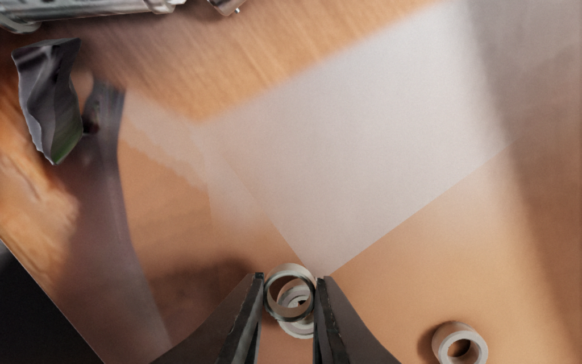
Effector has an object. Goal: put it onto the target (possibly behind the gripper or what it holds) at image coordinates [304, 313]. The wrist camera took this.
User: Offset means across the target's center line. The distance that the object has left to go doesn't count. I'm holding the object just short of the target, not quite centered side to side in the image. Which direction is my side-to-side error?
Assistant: Leftward.
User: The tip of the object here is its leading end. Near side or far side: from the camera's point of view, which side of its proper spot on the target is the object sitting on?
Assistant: Near side
